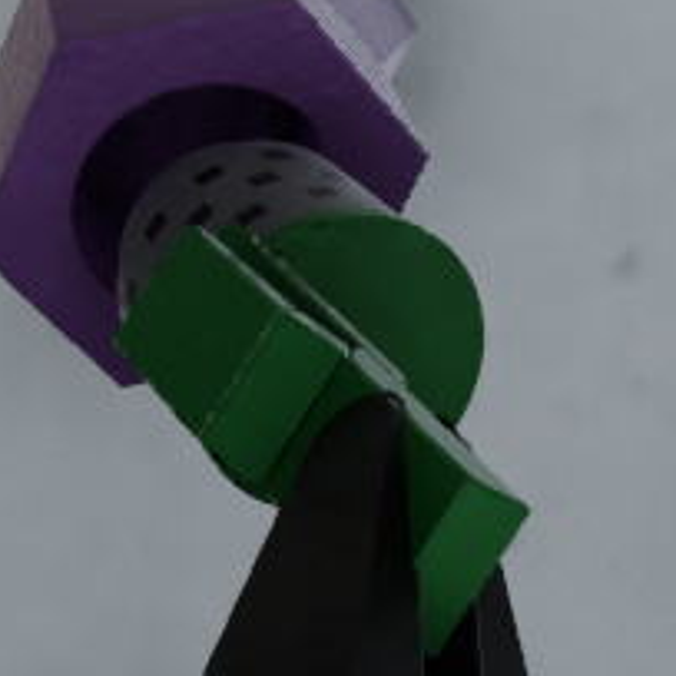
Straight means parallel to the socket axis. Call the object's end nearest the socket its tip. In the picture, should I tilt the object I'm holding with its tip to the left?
No
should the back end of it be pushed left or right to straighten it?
left
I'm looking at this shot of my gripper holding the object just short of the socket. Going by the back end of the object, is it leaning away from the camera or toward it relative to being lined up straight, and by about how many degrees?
Toward the camera, 7°
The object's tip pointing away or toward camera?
away
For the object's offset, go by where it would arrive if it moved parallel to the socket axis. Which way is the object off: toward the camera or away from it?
Away from the camera, 2.0 mm.
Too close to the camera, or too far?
Too far.
